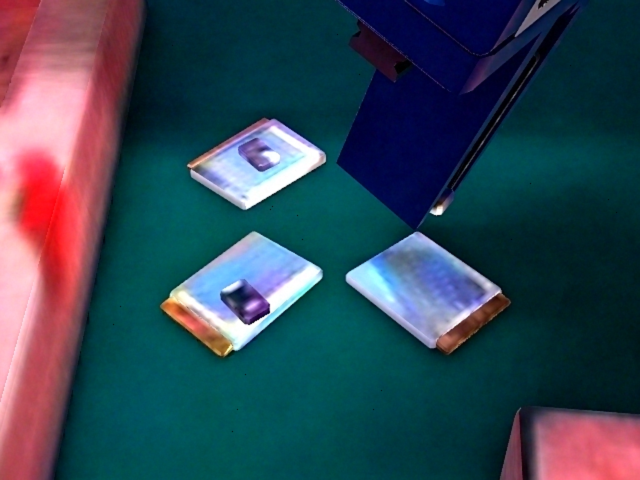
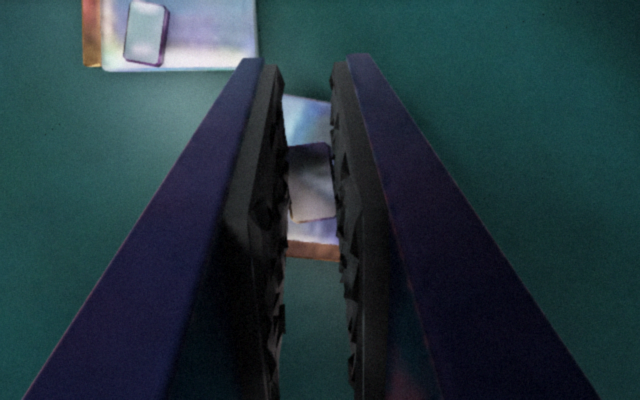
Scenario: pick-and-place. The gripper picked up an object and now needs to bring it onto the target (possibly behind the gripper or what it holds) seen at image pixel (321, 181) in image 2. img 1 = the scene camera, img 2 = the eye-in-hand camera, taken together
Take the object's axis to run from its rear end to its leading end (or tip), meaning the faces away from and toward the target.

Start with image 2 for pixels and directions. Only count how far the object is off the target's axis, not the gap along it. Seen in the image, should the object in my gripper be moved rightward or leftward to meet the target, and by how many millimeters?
Rightward, 2.2 mm

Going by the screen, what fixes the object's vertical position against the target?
Bring it lower
